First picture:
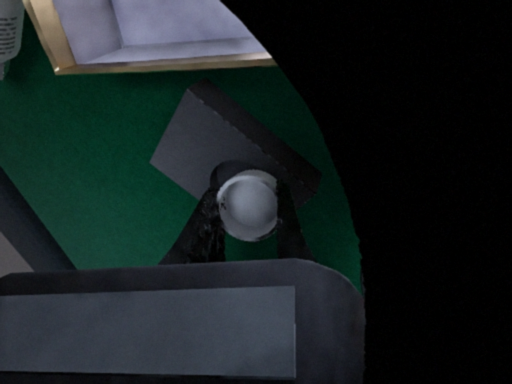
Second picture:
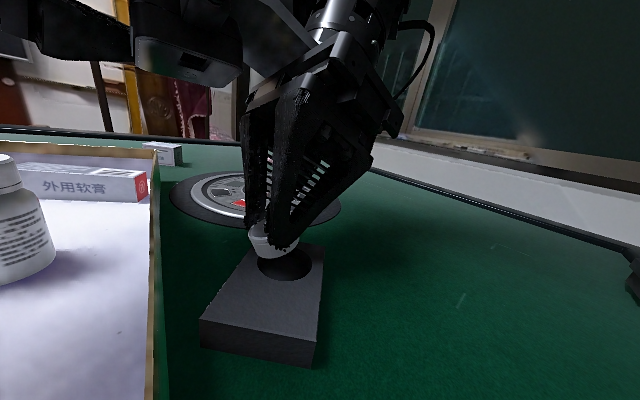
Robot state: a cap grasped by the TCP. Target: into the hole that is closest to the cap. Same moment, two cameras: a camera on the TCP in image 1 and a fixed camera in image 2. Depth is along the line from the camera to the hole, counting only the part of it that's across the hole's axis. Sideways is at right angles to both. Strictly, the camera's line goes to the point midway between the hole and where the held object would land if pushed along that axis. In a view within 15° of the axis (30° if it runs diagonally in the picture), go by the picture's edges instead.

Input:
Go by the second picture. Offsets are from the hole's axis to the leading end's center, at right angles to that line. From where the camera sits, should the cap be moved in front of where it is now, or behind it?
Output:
in front
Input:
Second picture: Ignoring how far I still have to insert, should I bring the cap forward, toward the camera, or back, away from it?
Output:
I should bring it forward.
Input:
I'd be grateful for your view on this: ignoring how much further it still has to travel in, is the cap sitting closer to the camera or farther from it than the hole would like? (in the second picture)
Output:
farther
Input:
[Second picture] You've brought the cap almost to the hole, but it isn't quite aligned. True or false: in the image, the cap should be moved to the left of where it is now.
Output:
False
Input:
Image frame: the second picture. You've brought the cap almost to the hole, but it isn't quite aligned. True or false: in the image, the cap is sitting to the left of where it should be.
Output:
True
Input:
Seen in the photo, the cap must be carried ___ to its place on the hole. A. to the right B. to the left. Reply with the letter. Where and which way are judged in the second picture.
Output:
A
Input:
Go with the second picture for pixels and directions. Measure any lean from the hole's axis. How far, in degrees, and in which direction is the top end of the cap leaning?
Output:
22° to the left
